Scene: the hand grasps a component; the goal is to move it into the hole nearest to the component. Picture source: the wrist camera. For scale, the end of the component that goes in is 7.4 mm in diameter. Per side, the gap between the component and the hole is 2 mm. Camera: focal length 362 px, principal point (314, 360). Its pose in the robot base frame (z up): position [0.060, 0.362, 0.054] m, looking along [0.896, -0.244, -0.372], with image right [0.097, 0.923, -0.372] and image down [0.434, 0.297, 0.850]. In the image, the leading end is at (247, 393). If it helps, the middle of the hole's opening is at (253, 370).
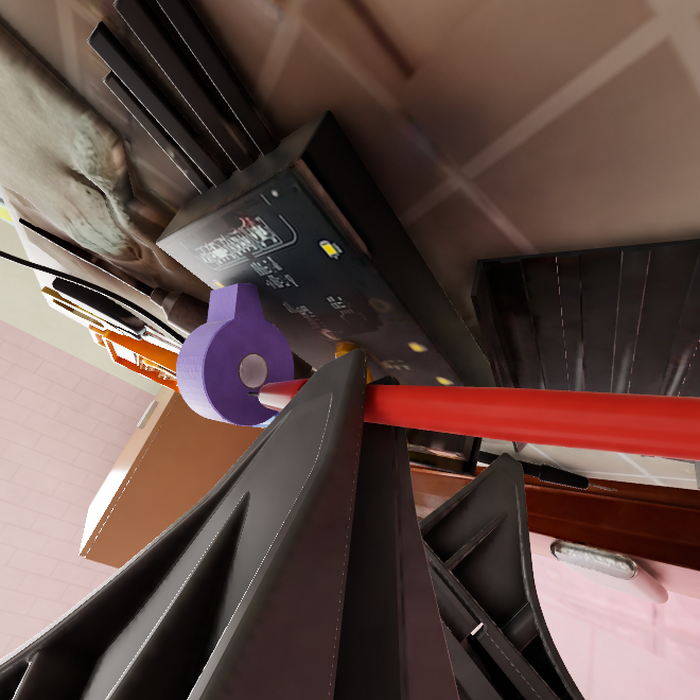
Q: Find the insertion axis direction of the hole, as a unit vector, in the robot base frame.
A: [0.56, -0.83, 0.00]

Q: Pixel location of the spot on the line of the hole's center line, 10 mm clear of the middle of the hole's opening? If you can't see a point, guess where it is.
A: (272, 371)

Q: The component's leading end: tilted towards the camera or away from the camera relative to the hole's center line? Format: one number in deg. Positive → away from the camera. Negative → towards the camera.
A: 8

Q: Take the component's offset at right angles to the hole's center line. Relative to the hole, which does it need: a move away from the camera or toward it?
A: away

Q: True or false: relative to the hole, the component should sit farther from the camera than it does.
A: True

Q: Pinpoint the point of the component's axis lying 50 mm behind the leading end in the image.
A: (350, 401)

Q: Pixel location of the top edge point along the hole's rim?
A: (255, 354)

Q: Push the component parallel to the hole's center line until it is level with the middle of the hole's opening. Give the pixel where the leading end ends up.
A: (244, 393)

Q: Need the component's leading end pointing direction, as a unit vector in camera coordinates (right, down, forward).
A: [-0.60, 0.04, 0.80]

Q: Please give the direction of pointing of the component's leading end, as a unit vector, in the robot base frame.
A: [0.68, -0.74, -0.04]

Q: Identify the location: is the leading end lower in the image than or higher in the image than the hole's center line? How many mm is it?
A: lower, 7.7 mm

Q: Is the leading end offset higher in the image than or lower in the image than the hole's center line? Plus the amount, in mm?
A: lower, 7.7 mm

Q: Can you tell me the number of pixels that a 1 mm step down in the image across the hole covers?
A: 2.9
